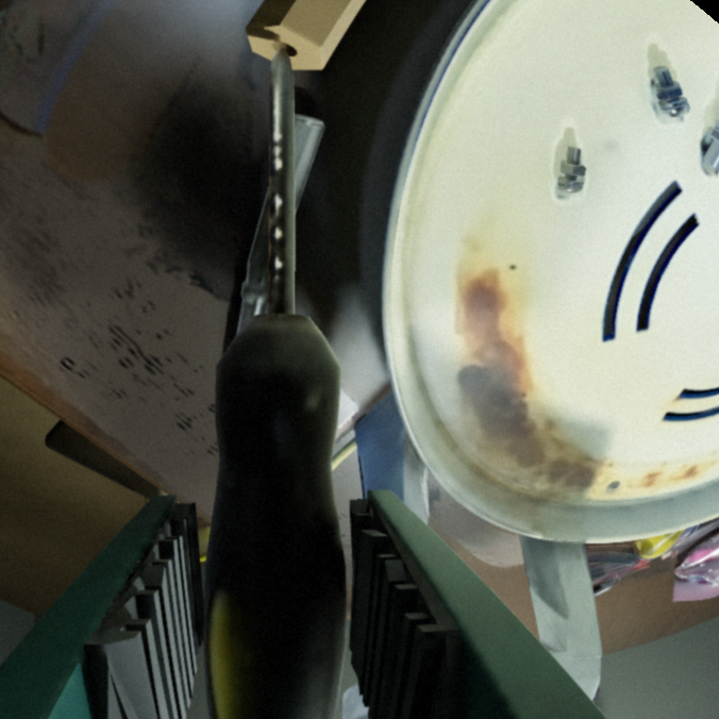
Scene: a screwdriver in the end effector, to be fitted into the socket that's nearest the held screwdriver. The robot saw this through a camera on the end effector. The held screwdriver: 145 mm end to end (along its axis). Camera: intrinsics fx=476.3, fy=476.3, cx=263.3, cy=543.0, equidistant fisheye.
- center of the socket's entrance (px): (284, 49)
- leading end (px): (281, 49)
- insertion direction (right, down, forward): [0.40, -0.82, -0.41]
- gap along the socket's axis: 2.6 mm
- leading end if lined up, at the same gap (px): (278, 58)
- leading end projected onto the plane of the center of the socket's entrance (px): (287, 39)
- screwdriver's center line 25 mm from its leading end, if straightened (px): (222, 153)
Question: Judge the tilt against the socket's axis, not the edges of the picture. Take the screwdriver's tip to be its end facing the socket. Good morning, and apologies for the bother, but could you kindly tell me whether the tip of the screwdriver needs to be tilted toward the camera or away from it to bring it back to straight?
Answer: Toward
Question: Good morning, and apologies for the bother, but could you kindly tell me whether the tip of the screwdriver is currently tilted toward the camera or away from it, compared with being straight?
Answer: Away
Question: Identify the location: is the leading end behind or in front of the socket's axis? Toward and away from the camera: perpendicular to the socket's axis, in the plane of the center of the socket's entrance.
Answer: in front
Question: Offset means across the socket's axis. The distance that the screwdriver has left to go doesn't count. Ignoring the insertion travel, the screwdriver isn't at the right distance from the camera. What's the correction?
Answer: Move it farther from the camera.
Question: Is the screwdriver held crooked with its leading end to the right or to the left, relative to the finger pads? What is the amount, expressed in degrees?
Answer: 3 degrees right
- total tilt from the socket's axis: 23 degrees
